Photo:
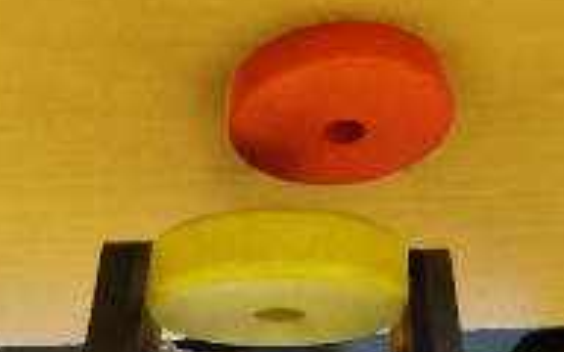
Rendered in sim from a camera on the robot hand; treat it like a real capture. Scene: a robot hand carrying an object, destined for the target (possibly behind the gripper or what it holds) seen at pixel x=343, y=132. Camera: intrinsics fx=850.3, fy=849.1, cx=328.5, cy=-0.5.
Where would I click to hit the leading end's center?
(279, 251)
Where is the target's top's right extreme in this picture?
(456, 122)
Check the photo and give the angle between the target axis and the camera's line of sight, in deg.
58°
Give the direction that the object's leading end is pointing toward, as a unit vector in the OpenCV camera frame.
[-0.02, -0.82, 0.58]
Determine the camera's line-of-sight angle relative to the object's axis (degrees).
71°
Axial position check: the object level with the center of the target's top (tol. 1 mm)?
No
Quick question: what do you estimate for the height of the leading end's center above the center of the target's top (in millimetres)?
20.9 mm
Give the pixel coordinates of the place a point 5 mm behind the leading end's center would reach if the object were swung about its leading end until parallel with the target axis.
(281, 284)
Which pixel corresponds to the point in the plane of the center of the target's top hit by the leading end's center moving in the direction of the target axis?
(272, 129)
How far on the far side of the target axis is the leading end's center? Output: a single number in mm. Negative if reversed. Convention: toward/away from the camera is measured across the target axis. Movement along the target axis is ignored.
-2.9
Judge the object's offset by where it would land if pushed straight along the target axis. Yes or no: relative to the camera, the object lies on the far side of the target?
No
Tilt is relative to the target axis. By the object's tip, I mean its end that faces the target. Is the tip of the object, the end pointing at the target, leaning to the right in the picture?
Yes
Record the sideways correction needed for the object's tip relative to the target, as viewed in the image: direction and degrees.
Left, 4°
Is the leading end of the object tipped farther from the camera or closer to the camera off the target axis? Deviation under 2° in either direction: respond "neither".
Closer
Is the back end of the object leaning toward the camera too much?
No
